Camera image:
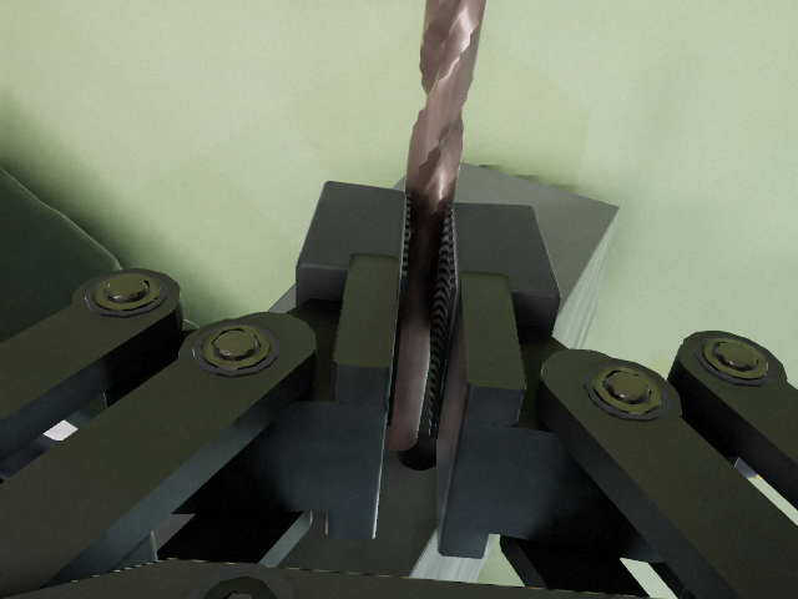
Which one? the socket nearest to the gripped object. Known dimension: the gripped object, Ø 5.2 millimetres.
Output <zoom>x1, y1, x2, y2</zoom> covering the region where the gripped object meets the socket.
<zoom>240, 280, 530, 570</zoom>
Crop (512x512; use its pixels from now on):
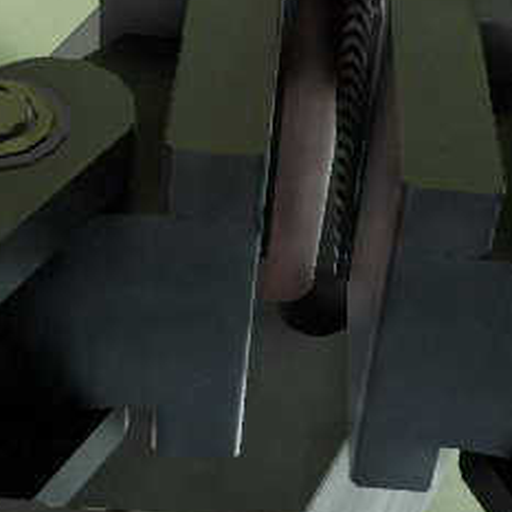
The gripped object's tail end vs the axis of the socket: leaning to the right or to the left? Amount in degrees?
5.7 degrees right
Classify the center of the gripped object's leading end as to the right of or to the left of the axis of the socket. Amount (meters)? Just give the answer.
0.0030 m left
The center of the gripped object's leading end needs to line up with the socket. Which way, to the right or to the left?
right
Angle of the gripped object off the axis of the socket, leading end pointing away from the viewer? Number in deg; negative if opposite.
-7.7
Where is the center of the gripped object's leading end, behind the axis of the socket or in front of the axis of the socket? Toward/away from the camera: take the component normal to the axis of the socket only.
behind
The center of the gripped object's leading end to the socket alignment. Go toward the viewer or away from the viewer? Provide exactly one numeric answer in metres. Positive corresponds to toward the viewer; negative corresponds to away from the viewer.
0.0009
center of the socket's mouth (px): [317, 301]
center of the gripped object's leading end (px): [277, 275]
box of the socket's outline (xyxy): [276, 268, 358, 336]
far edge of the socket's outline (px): [317, 268]
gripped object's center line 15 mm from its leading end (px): [299, 113]
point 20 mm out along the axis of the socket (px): [323, 108]
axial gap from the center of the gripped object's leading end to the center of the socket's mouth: 0.0018 m
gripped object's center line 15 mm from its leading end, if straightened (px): [276, 133]
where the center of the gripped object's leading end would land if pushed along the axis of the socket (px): [277, 290]
